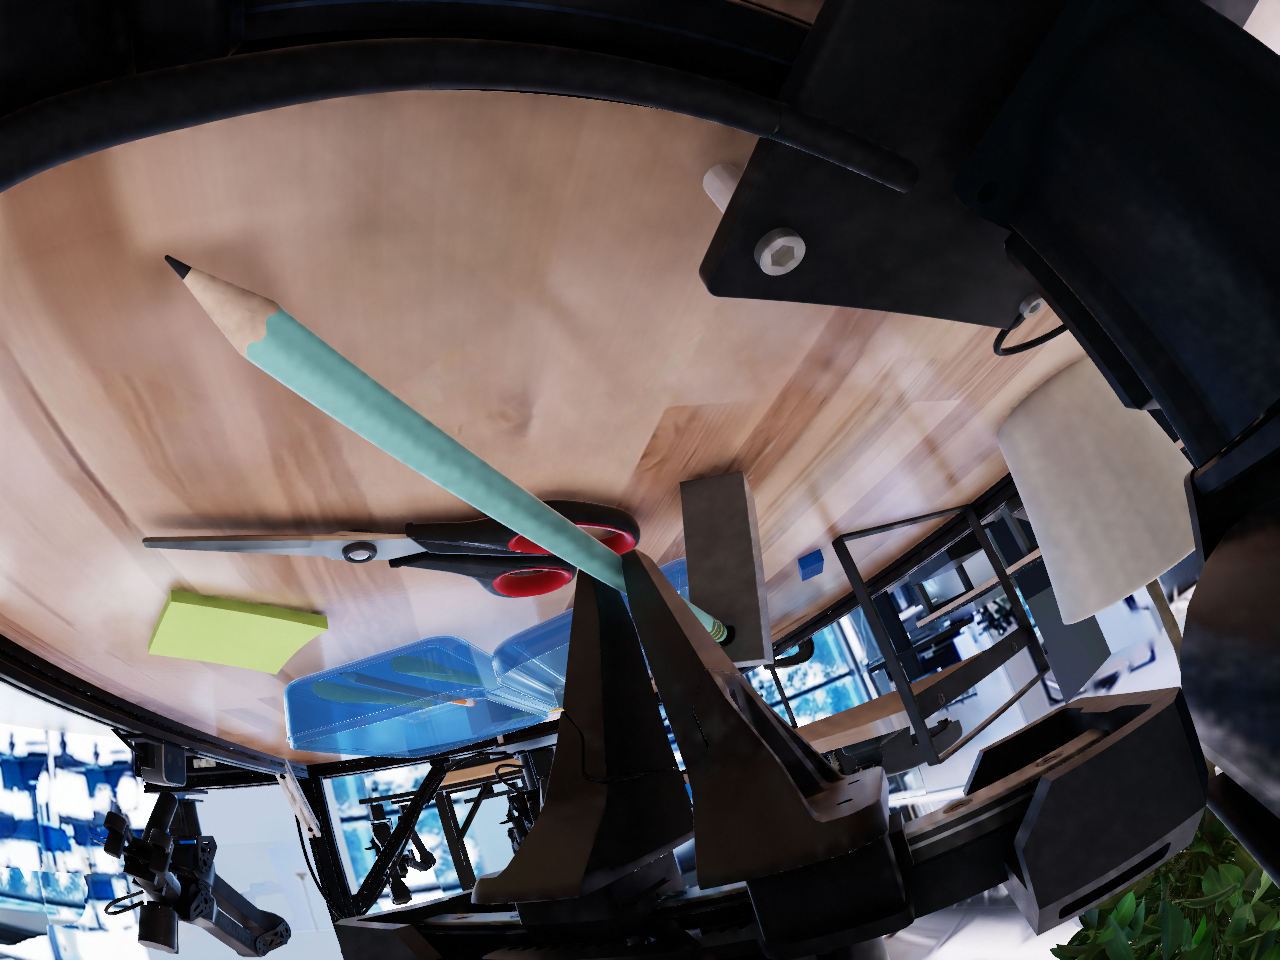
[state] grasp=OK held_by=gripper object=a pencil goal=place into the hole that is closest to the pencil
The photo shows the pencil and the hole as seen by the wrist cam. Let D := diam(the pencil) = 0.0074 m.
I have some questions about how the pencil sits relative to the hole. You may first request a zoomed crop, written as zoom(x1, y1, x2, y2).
zoom(680, 610, 780, 710)
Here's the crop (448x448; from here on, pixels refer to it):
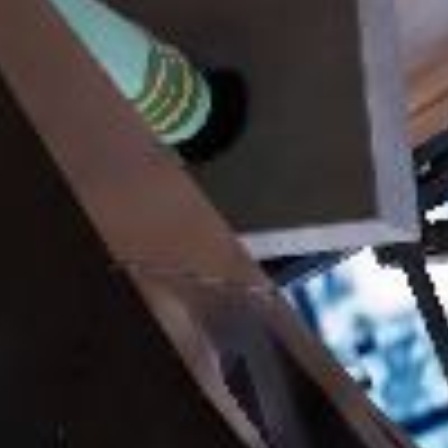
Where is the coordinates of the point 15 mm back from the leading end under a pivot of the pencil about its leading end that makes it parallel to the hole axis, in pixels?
[138, 85]
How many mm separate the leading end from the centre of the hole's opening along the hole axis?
Unclear from nearly end-on: probably 0 to 17 mm. A look from the side would help.
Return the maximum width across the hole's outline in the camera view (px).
122 px
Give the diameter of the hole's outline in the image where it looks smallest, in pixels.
117 px
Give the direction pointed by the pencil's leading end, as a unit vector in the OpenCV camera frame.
[0.41, 0.41, 0.81]
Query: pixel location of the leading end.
[176, 104]
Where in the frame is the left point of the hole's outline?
[128, 107]
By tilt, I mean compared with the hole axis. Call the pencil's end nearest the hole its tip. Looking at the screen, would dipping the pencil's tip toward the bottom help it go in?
No
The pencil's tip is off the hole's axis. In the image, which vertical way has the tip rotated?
Down
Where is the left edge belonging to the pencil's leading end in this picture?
[138, 107]
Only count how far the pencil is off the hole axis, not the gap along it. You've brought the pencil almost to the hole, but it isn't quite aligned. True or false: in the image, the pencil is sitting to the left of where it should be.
True
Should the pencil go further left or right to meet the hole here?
right
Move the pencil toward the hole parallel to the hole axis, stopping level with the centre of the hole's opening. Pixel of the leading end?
[180, 106]
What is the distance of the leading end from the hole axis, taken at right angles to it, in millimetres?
1 mm
